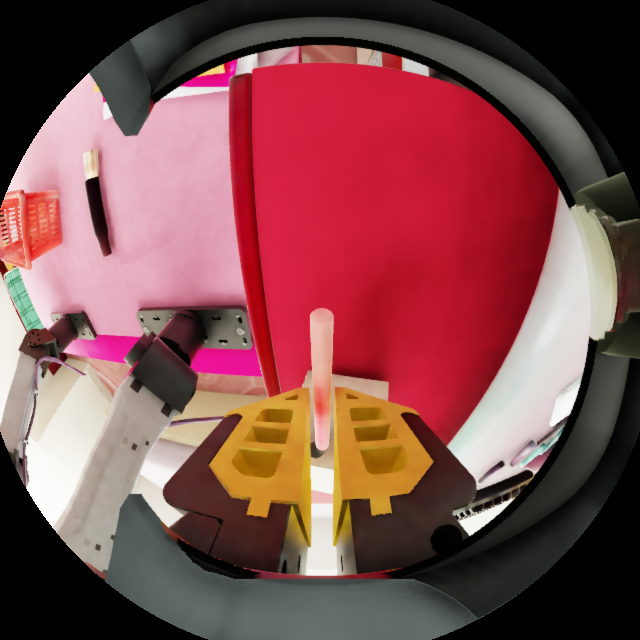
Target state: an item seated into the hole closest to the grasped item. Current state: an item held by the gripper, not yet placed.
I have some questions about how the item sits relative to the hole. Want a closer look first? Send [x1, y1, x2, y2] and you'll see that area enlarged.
[280, 400, 380, 500]
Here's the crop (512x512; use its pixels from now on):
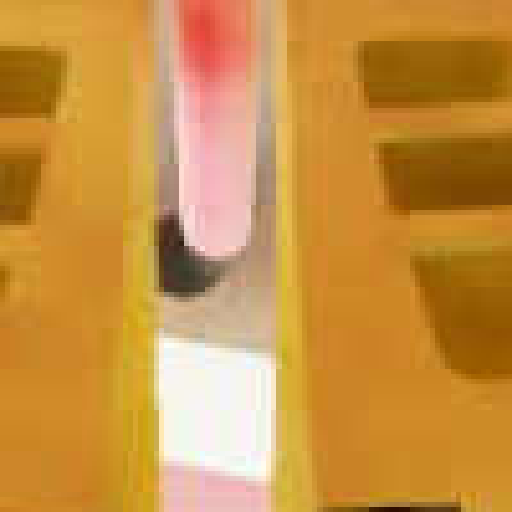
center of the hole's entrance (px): [181, 255]
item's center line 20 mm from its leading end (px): [216, 133]
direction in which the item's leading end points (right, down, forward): [0.01, 0.84, 0.54]
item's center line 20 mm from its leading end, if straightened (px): [217, 137]
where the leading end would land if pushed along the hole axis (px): [216, 249]
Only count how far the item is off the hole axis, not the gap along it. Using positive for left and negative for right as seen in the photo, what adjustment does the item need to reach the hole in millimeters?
+3.7 mm
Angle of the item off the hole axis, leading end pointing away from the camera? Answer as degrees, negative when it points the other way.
-1.2
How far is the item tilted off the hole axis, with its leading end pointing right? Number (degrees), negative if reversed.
0.2
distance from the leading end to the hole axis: 3.8 mm
